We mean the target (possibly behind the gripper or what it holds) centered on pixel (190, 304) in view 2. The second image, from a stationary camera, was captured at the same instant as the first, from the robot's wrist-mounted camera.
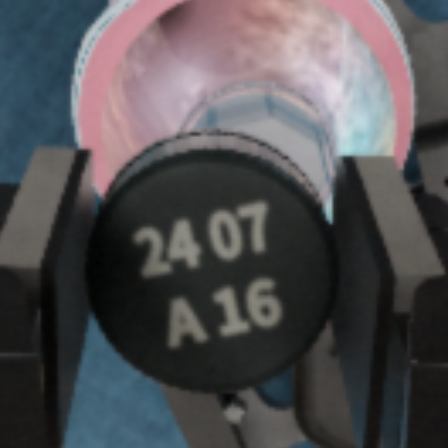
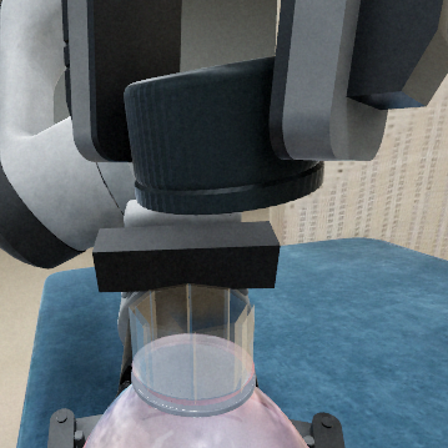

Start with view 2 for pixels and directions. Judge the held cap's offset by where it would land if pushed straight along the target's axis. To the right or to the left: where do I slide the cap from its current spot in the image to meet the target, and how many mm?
To the left, 6.6 mm
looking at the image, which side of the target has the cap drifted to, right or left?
right
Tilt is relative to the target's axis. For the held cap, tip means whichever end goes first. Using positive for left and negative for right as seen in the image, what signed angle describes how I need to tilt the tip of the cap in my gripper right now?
3°
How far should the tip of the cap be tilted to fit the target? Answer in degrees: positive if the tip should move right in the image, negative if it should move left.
-3°
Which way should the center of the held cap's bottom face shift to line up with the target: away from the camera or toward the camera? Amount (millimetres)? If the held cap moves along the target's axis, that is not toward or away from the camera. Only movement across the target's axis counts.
4.2 mm away
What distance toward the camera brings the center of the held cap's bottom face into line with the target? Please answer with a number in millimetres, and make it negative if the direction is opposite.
-4.2
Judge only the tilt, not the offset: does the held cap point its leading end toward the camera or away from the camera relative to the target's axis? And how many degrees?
6° away
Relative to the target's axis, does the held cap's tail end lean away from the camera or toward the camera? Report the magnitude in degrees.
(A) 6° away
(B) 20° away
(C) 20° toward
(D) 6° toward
D
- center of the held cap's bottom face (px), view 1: [211, 244]
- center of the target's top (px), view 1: [260, 192]
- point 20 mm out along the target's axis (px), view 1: [269, 233]
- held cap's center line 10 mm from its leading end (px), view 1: [211, 261]
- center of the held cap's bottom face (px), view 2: [224, 187]
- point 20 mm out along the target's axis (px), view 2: [187, 209]
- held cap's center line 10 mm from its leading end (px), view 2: [221, 127]
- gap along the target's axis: 24.3 mm
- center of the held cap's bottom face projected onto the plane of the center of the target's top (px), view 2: [224, 313]
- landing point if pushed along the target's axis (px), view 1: [208, 192]
